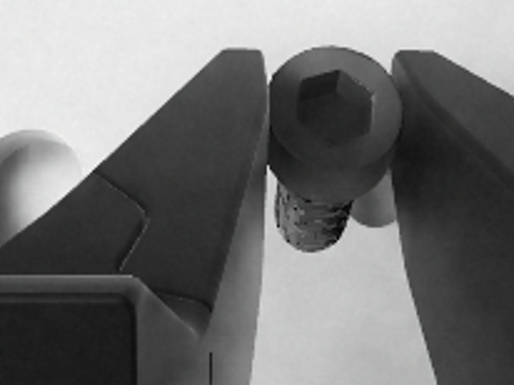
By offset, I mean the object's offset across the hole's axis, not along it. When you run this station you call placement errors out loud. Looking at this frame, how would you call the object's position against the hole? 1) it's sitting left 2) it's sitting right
1
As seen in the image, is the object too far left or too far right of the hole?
Too far left
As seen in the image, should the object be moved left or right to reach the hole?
Right
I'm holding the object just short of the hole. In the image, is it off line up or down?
down
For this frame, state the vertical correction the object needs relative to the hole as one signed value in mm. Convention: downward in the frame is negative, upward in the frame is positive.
+7 mm
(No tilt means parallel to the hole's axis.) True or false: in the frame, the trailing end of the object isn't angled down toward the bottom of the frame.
True
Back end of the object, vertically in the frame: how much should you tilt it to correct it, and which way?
11°, down
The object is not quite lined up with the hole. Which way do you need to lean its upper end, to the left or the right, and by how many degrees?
To the left, 10°
